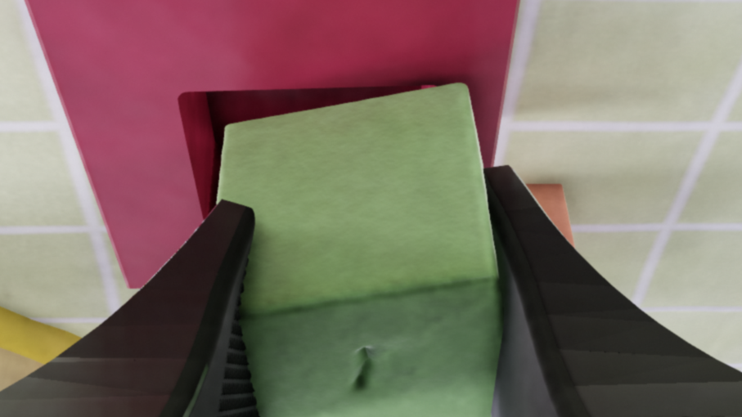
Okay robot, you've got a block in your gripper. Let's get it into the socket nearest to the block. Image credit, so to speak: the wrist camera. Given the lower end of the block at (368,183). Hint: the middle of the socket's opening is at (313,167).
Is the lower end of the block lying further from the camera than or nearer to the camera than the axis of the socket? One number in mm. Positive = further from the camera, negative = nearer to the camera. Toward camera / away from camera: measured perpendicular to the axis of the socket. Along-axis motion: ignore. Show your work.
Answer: Leading end at (368,183), socket at (313,167)
Gap along the axis ≈ 7.5 mm
Pushed straight in, it lands at (366,145)
Its miss has a component of 21.5 px nearer to the camera
Scale that way ≈ 3.92 px/mm
Offset = 21.5 / 3.92 = 5.5 mm
So: -5.5
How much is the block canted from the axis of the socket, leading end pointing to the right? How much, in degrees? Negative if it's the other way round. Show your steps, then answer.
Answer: Leading end at (368,183)
30 mm back along its center line: (372,354)
If it were straight, that would be at (374,364)
The difference has a component of 3.3 px to the left
At about 7.6 px/mm, that's 3.3 / 7.6 = 0.4 mm
Its tail end leans asin(0.4 / 30) = 1° that way, so its leading end points to the right
So: 1
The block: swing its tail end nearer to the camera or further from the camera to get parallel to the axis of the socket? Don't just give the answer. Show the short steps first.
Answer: If it were straight, the block would be seen about 53° from end-on
It's seen about 48° from end-on
Its tail end leans 53 - 48 = 5° nearer to the camera, so its leading end points further from the camera
So: Further
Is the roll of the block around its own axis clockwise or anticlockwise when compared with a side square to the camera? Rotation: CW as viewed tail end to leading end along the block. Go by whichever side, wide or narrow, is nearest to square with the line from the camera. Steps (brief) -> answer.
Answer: Across its leading end, its midline runs from (256,201) to (483,165)
Square to the camera, that would run from (251,186) to (484,180)
So it's rolled about 11° anticlockwise
So: Anticlockwise
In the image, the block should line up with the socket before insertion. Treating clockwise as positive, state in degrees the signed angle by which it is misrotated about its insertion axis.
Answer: -12°
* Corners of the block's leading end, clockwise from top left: (220,122), (467,80), (497,236), (286,268)
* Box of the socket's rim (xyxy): [174, 85, 439, 236]
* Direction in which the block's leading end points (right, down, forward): [-0.02, -0.70, 0.71]
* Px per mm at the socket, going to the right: 6.2
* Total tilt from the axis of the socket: 5°
